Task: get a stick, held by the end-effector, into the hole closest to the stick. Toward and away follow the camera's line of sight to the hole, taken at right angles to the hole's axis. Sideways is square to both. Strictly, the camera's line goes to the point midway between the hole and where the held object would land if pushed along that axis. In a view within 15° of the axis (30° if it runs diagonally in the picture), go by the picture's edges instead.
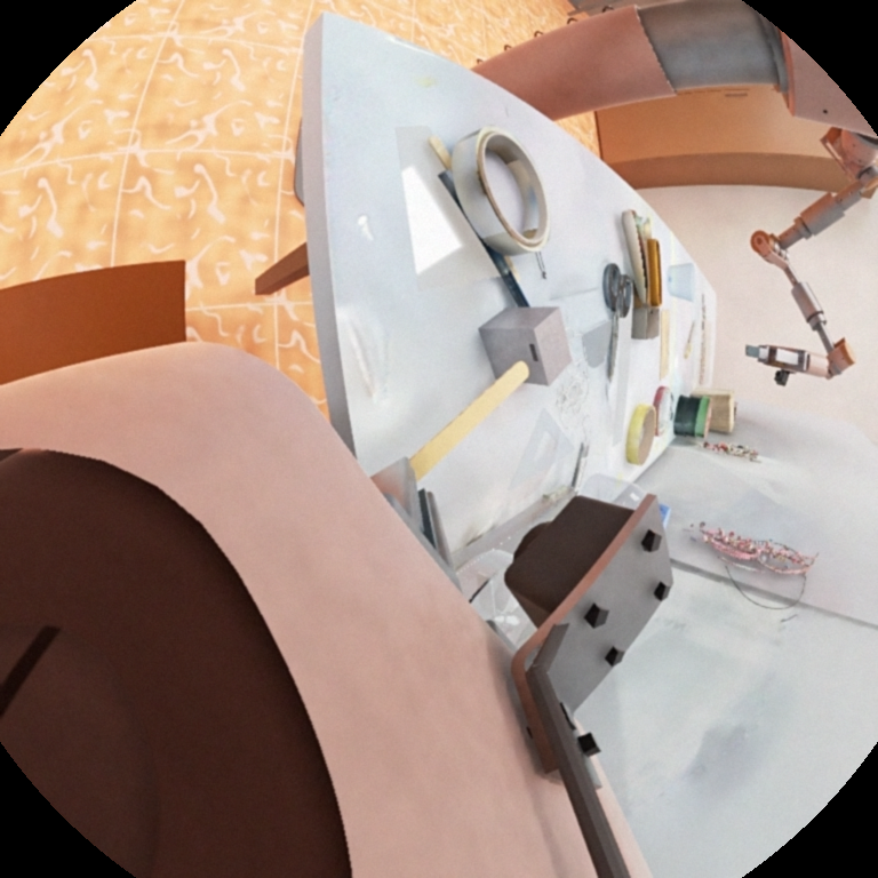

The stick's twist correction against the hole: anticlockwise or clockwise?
The twist correction is clockwise.
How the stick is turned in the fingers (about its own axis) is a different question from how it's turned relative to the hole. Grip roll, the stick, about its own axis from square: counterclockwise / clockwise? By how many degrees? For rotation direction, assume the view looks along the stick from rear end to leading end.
1° clockwise
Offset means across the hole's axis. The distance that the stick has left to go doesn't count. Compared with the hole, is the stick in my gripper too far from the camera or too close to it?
It's too close to the camera.
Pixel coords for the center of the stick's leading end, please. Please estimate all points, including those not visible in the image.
(525, 366)
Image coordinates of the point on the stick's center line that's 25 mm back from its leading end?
(498, 392)
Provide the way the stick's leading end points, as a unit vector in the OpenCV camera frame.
[0.67, -0.61, 0.42]
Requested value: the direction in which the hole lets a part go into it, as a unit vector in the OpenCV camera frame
[0.66, -0.62, 0.43]
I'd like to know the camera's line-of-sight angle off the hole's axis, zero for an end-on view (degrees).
44
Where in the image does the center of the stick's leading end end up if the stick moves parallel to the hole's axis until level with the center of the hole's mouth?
(539, 353)
